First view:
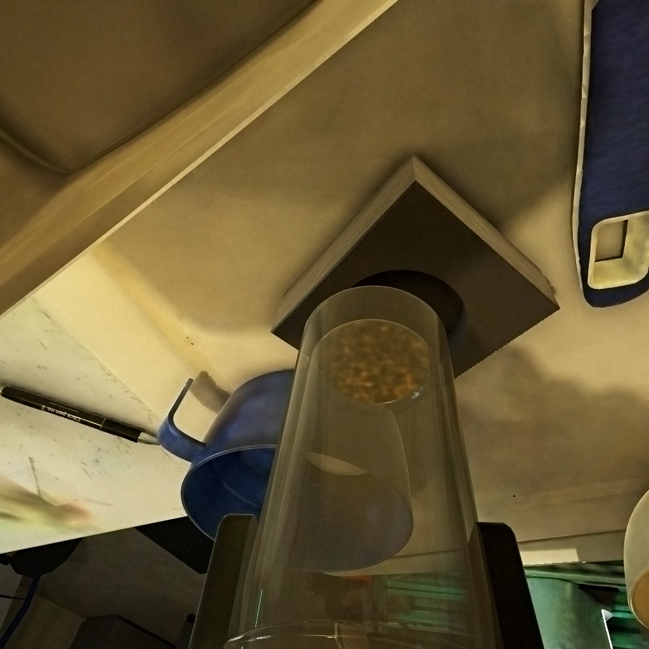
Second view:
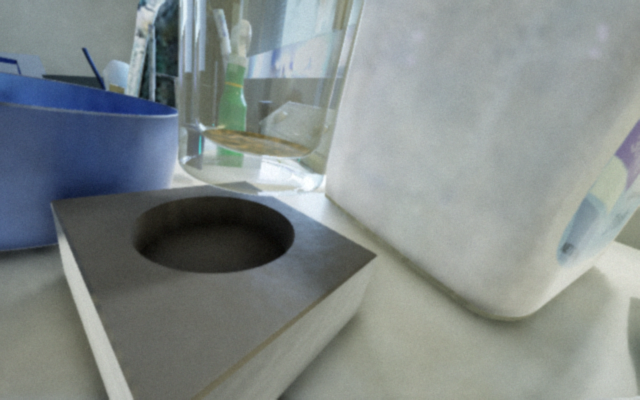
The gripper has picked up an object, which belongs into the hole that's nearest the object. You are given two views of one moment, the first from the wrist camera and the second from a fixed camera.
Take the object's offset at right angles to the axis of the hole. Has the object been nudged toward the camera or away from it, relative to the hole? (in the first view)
Toward it
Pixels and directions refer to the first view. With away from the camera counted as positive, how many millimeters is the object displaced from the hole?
-7 mm
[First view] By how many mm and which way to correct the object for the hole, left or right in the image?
9 mm right
